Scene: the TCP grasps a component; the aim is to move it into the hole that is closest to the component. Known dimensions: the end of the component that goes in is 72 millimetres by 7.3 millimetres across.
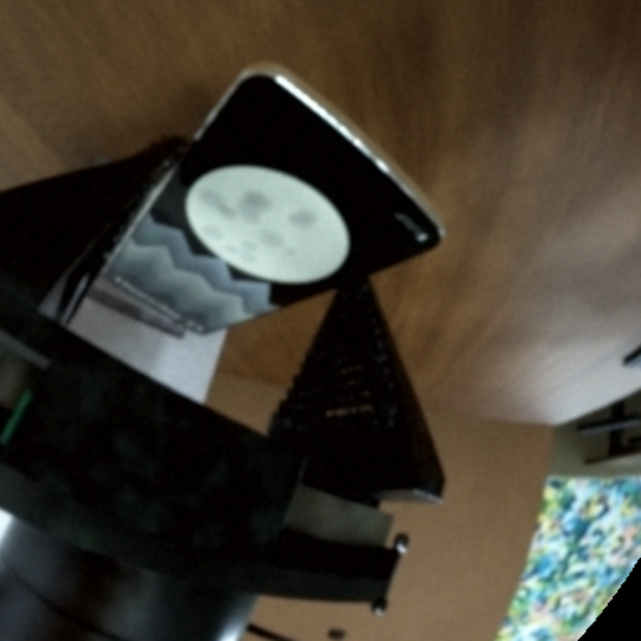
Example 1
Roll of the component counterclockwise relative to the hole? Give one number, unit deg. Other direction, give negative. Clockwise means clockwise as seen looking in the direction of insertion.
-6

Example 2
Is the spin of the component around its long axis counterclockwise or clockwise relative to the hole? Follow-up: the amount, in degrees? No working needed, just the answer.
Clockwise, 6°

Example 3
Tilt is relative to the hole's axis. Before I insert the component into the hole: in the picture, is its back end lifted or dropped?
Lifted

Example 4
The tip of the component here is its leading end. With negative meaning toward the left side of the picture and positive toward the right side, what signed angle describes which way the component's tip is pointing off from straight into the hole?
-2°

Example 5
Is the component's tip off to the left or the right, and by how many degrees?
The left, 2°

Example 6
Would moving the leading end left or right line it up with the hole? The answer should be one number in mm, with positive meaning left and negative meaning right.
+2

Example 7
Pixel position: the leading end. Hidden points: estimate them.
(153, 303)

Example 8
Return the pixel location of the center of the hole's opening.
(137, 313)

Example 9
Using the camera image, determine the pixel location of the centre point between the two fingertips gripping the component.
(272, 218)

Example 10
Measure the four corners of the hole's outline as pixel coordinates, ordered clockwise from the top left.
(90, 284), (186, 328), (182, 340), (84, 296)

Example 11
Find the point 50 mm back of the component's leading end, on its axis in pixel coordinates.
(187, 280)

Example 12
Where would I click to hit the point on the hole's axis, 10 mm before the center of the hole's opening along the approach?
(141, 311)

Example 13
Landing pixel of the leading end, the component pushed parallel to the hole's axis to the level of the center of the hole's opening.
(140, 312)
